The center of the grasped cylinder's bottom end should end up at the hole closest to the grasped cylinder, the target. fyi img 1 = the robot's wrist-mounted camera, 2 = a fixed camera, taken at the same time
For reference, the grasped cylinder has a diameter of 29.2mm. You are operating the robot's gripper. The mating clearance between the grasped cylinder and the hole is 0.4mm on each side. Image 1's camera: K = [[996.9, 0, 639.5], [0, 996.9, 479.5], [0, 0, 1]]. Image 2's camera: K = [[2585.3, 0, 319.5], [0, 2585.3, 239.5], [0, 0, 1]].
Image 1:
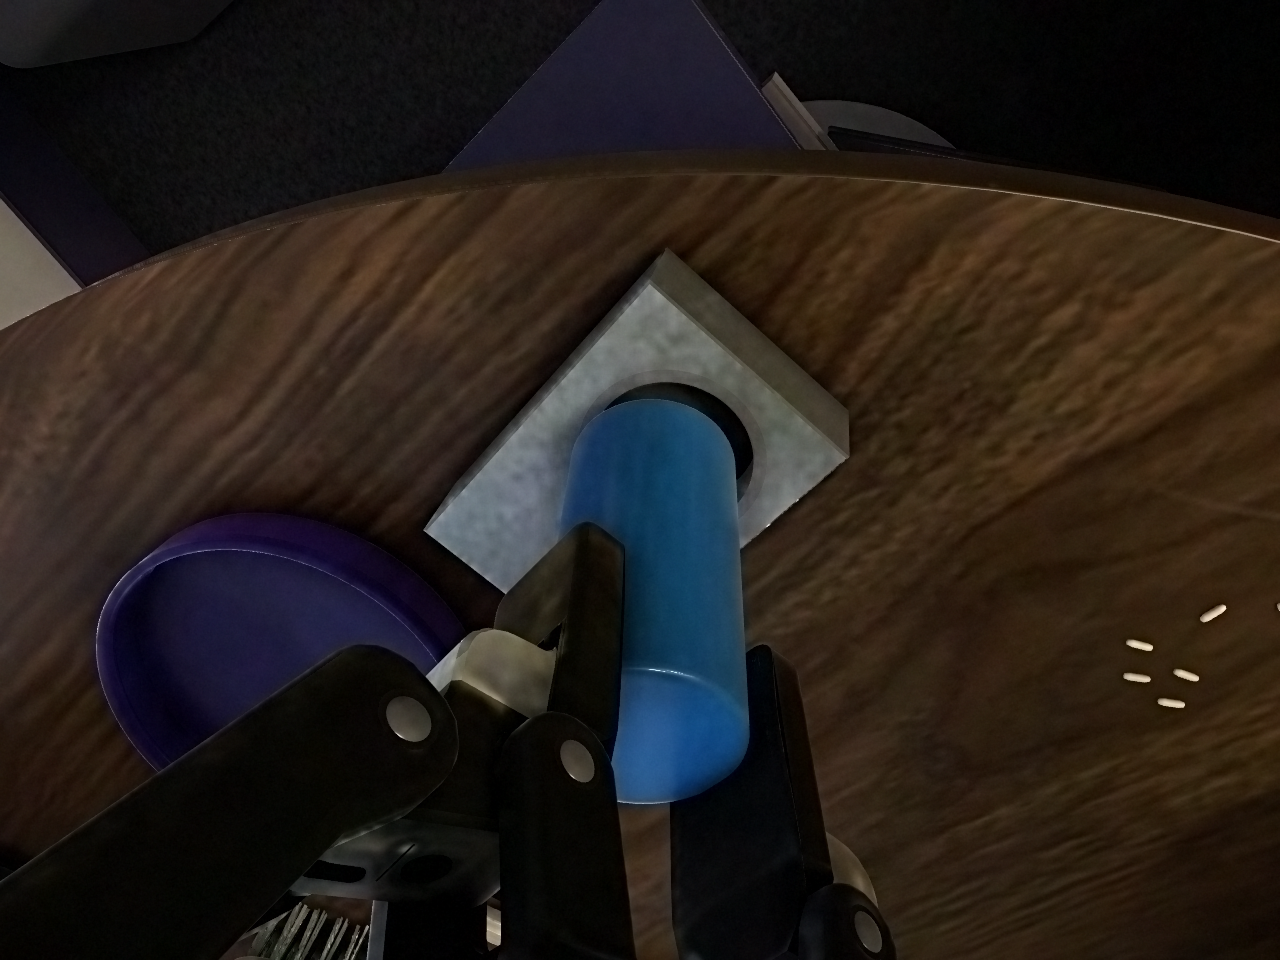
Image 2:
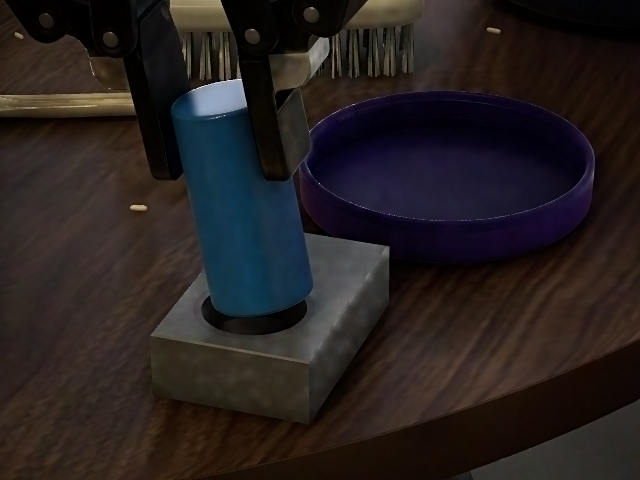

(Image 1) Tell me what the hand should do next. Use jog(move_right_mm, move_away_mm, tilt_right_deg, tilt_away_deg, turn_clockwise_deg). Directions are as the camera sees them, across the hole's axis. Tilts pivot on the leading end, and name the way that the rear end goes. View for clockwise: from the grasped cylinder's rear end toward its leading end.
jog(2.7, -0.3, -9, -7, 0)
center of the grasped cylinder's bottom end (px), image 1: (652, 465)
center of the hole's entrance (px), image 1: (670, 458)
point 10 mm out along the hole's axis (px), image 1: (662, 484)
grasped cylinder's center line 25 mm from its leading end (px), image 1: (647, 560)
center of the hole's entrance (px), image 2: (254, 308)
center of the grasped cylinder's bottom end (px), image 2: (263, 295)
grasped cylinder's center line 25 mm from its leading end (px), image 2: (246, 214)
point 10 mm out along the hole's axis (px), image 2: (253, 277)
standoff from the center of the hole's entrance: 3.9 mm
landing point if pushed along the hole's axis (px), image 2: (263, 307)
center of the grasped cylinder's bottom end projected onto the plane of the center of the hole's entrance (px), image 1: (656, 455)

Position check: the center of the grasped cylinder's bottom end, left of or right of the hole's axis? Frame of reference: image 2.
right

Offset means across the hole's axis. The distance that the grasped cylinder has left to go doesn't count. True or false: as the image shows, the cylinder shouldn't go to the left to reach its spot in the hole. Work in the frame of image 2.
False

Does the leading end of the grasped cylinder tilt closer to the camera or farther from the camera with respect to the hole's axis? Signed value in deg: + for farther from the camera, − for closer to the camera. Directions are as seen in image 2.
-6.2
